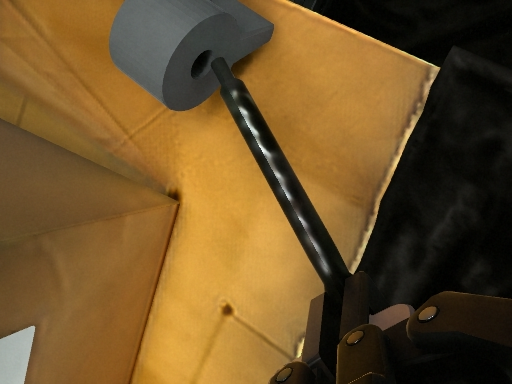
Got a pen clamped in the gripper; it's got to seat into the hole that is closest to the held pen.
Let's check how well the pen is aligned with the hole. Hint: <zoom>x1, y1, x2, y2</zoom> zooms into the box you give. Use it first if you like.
<zoom>170, 0, 300, 130</zoom>
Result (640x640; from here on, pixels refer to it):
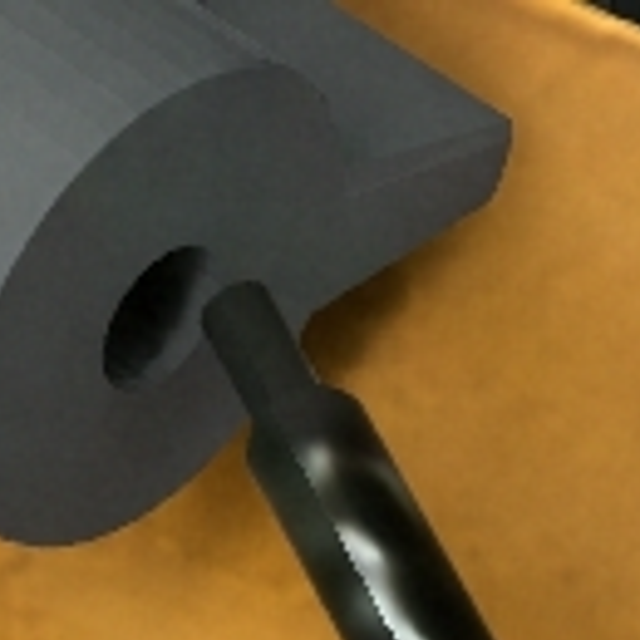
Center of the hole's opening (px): x=162, y=319
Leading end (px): x=234, y=308
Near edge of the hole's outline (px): x=125, y=293
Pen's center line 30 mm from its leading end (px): x=400, y=611
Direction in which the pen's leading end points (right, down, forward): [-0.44, -0.83, 0.34]
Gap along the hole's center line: 3.7 mm
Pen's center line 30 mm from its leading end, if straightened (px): x=525, y=516
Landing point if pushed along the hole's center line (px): x=200, y=284
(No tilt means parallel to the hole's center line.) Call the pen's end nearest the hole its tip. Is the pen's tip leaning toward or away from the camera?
It's leaning away from the camera.
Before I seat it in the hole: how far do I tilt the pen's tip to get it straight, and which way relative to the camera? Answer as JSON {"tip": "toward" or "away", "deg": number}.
{"tip": "toward", "deg": 7}
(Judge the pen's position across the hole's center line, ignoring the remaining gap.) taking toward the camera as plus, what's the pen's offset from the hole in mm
-1.8 mm
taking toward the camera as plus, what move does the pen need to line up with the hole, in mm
+1.8 mm
